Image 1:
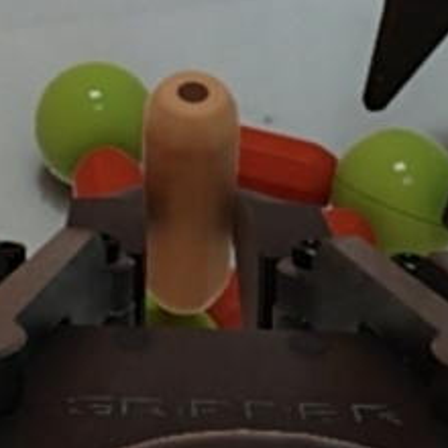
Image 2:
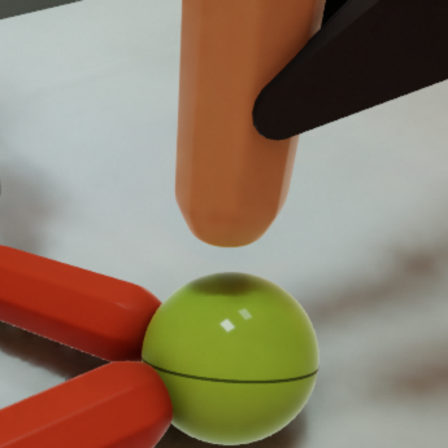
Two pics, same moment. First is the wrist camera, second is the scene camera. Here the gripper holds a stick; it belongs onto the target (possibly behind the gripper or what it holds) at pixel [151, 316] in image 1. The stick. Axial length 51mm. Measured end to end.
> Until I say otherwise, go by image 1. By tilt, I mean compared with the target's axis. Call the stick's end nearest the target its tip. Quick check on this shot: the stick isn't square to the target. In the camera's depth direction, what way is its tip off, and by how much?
Away from the camera, 2.3°
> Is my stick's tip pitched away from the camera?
Yes.
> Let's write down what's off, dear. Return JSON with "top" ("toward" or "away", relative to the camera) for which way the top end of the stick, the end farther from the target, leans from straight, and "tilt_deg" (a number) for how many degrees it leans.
{"top": "toward", "tilt_deg": 2.3}
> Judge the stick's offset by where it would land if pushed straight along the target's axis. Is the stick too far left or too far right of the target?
right
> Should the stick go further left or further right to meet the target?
left
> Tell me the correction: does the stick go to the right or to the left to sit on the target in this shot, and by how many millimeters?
To the left, 6 millimeters
